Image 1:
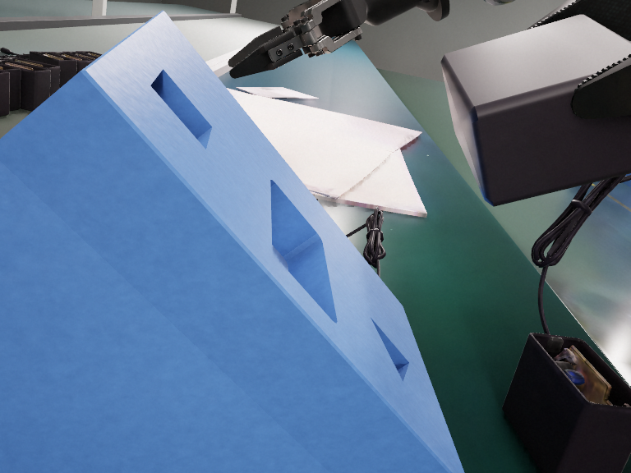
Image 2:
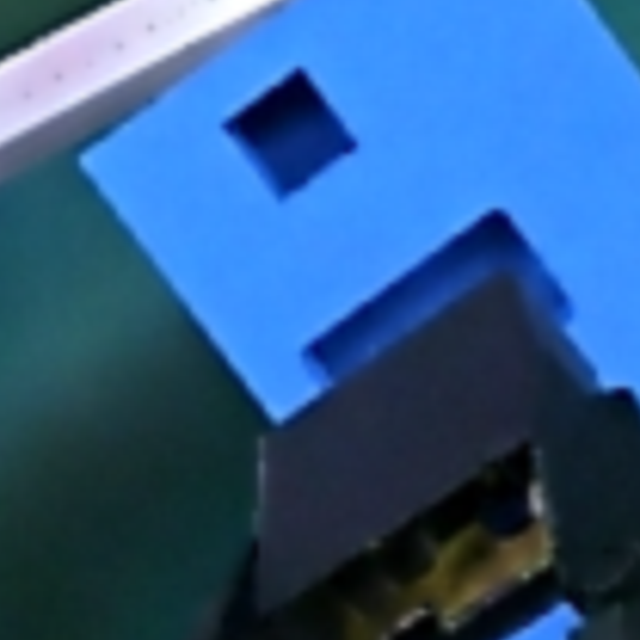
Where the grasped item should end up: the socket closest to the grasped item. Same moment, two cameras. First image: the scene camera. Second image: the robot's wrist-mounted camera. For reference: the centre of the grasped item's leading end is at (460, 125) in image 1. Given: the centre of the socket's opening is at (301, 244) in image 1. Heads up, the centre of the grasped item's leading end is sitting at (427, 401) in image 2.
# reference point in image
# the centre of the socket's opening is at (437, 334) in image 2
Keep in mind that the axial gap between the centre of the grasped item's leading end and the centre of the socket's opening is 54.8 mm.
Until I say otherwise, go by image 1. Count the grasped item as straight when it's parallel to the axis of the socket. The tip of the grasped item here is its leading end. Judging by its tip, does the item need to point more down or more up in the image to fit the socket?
down
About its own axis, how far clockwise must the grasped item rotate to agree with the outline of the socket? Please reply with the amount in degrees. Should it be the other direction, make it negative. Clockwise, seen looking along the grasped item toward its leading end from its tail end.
1
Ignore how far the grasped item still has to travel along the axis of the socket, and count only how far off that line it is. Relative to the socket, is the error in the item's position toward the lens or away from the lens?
Toward the lens
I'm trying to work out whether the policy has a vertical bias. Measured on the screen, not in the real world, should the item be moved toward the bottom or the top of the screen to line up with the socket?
Bottom
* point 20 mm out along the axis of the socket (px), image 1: (358, 205)
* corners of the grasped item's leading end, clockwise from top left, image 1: (438, 53), (469, 111), (488, 212), (454, 135)
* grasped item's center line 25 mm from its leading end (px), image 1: (558, 99)
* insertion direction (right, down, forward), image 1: [-0.81, 0.55, 0.21]
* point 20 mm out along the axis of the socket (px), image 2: (439, 358)
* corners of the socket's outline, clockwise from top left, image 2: (294, 354), (499, 203), (581, 314), (376, 463)
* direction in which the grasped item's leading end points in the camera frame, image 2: [-0.11, -0.37, 0.92]
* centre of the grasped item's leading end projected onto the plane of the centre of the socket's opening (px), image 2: (424, 327)
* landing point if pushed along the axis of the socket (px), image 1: (295, 240)
